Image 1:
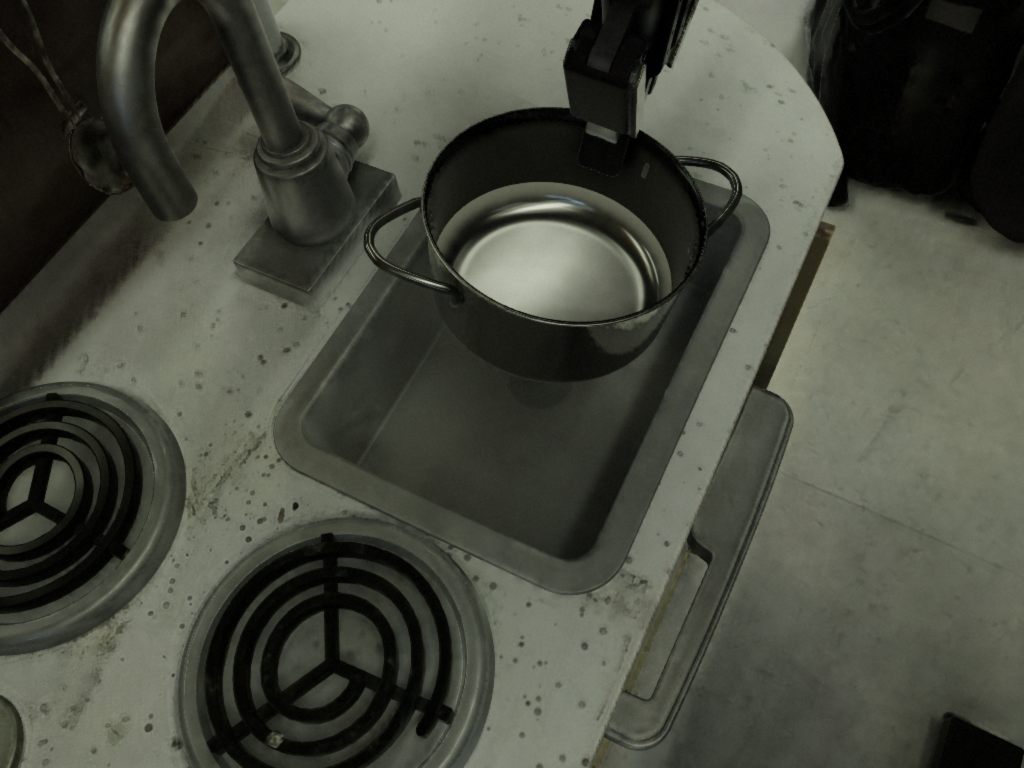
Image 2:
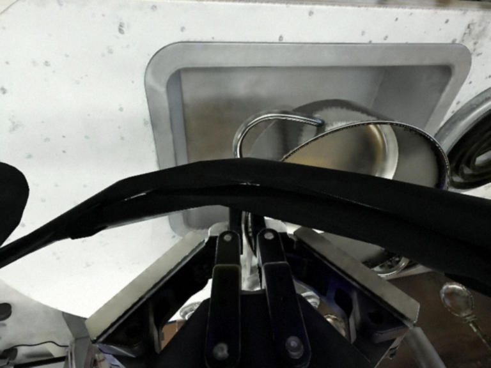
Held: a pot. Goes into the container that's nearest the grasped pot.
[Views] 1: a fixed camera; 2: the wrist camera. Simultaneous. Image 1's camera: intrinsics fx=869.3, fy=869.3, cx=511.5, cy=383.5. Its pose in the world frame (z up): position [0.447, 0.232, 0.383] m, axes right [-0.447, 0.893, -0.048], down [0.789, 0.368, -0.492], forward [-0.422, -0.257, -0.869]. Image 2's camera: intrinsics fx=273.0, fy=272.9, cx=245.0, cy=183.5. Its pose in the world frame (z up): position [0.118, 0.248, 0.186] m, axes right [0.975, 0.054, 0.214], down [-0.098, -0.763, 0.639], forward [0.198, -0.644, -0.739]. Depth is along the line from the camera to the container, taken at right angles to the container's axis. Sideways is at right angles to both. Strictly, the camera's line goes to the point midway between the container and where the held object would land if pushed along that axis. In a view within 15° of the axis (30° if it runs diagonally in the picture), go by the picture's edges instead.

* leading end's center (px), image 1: (549, 290)
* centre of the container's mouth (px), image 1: (534, 318)
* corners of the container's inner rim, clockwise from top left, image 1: (497, 131), (750, 214), (584, 570), (290, 434)
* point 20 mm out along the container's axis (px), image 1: (533, 296)
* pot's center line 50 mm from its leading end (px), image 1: (563, 223)
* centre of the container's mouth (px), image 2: (306, 158)
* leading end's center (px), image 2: (314, 167)
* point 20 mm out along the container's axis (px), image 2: (315, 171)
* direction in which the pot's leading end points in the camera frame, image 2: [-0.12, -0.56, 0.82]
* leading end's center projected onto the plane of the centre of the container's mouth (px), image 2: (303, 151)
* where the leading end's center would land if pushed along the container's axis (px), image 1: (549, 317)

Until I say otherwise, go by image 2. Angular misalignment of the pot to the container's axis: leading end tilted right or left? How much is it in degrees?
right, 1°

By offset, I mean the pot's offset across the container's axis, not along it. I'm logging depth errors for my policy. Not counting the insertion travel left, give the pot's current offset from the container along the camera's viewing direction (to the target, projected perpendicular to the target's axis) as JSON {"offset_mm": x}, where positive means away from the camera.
{"offset_mm": -8.1}

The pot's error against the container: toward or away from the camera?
Toward

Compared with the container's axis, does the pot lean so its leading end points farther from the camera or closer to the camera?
farther

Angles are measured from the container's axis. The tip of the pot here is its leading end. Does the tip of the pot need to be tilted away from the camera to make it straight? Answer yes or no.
no

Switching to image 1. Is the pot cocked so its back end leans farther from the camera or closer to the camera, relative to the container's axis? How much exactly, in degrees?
farther, 2°

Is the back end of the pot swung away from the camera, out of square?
Yes
